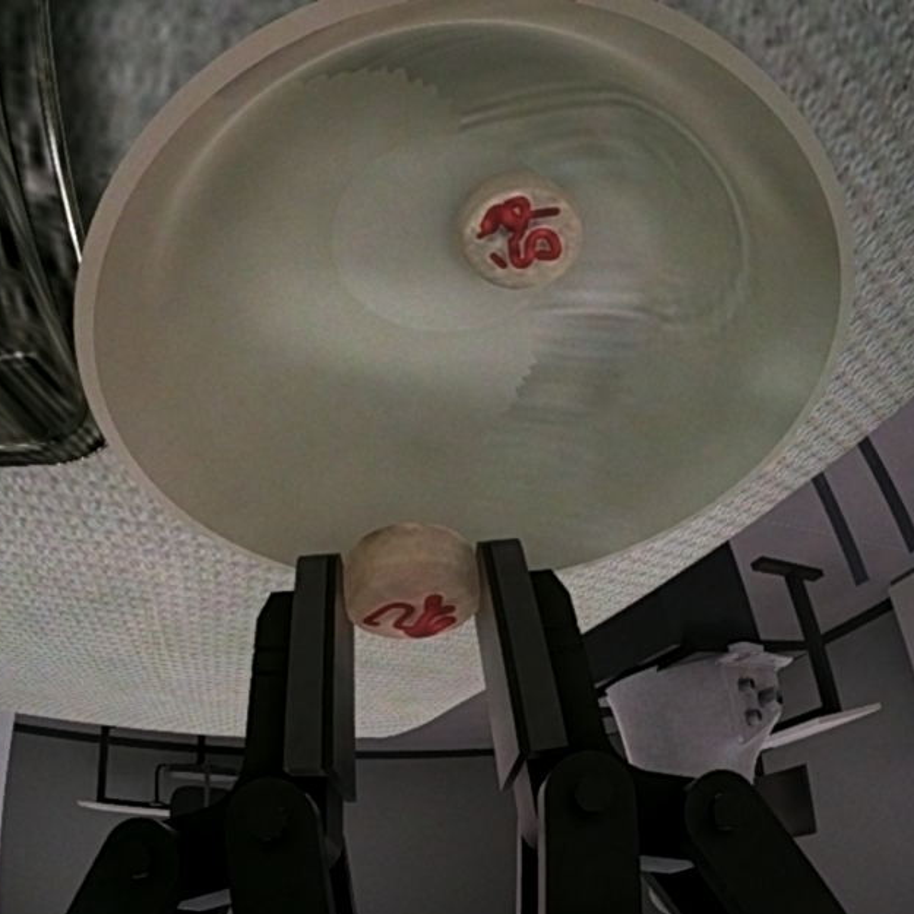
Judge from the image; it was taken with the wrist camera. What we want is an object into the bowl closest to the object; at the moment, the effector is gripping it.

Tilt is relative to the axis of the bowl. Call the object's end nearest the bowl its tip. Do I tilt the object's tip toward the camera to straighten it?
Yes.
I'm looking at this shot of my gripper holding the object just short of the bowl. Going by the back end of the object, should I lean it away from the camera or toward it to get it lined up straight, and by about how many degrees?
Away from the camera, 7°
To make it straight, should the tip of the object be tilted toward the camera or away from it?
The tip should be tilted 7° toward the camera.
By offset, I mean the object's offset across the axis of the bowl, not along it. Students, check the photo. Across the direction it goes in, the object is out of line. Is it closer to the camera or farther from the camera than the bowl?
Farther
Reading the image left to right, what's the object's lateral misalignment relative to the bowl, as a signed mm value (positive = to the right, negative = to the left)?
-17.2 mm
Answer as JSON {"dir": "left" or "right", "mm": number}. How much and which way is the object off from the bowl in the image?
{"dir": "left", "mm": 17.2}
